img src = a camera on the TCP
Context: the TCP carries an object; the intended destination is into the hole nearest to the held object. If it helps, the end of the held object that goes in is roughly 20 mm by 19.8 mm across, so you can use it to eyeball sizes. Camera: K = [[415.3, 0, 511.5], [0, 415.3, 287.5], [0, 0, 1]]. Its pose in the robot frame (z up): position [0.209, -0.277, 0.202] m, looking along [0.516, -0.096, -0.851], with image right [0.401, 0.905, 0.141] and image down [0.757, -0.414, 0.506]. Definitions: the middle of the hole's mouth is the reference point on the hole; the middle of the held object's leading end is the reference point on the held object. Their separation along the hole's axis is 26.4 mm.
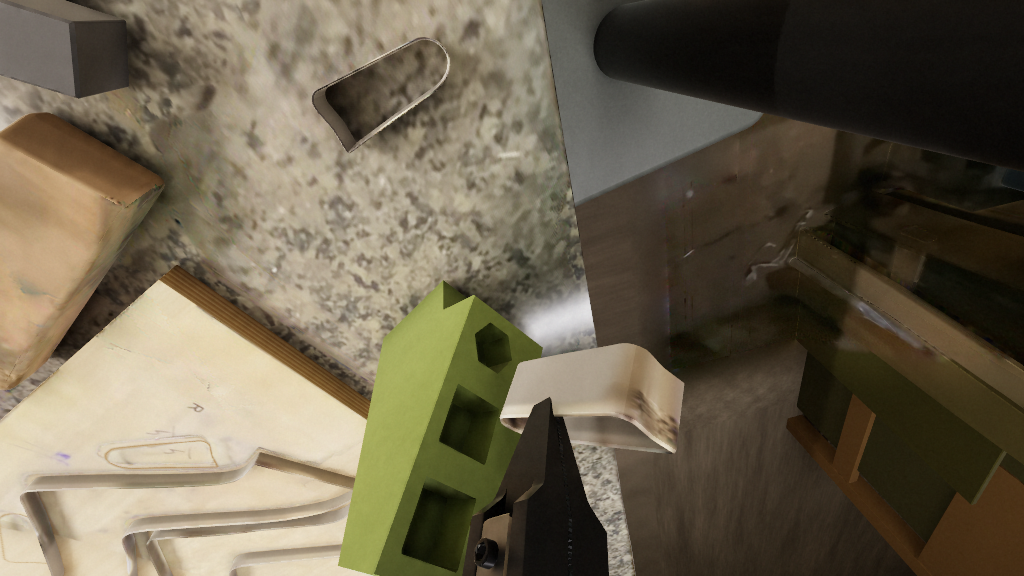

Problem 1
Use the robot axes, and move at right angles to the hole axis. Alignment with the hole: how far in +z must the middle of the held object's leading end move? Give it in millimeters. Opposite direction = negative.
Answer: 3.8
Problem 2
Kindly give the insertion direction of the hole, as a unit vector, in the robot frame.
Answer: [0.30, -0.82, -0.49]
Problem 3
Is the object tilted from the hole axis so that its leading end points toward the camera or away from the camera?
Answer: Away
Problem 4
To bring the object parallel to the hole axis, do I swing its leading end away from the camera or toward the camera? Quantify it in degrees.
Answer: 5.5° toward
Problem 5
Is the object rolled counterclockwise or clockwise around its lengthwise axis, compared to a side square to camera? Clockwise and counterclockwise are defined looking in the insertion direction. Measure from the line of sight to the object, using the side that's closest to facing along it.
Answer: Clockwise
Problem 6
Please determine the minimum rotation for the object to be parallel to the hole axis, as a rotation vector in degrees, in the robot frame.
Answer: [-8, -3, -1]
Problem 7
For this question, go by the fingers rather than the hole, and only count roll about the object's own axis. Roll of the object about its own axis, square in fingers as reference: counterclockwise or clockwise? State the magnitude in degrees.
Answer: 0.5° clockwise
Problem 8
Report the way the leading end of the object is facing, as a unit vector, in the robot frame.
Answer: [0.29, -0.73, -0.61]
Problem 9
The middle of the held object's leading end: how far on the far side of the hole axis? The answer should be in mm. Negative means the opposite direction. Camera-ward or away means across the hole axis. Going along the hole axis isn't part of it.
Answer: 0.1
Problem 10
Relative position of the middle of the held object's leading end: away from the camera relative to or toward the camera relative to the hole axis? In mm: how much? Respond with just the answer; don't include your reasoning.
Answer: 0.1 mm away
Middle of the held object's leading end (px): (515, 400)
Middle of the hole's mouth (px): (471, 423)
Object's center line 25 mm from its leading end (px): (567, 399)
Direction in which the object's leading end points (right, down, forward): [-0.64, 0.21, 0.74]
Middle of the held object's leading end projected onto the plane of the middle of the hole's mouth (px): (469, 410)
